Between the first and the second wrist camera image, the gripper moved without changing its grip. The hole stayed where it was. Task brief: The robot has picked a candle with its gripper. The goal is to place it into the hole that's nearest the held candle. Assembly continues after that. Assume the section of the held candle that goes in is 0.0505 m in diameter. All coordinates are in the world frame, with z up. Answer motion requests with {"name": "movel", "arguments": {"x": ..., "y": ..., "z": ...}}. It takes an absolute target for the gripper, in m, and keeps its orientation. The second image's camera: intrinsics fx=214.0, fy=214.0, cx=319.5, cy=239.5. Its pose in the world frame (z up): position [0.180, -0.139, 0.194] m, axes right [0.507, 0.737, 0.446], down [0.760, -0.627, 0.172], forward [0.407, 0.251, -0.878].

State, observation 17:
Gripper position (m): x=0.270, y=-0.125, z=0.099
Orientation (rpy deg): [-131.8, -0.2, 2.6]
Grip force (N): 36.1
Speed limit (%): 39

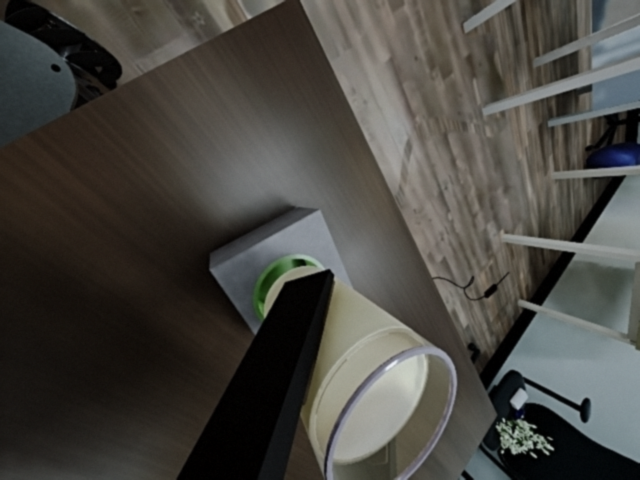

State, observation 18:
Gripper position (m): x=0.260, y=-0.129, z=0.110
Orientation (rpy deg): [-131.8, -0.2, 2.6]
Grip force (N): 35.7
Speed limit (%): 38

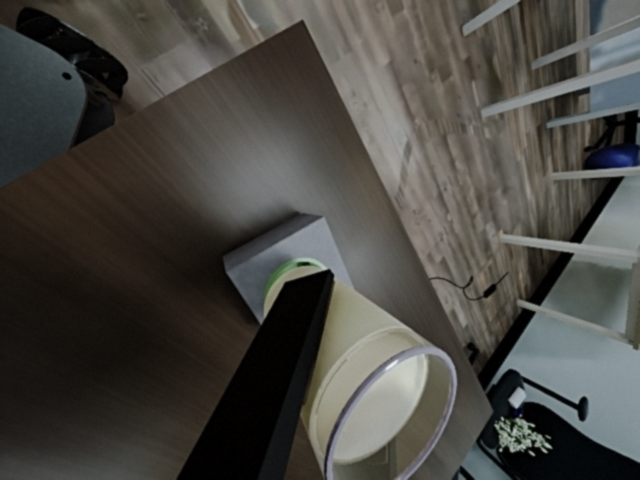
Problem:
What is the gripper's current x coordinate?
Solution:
0.260 m
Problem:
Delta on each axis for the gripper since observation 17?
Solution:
x=-0.010, y=-0.004, z=0.011
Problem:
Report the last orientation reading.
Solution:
[-131.8, -0.2, 2.6]
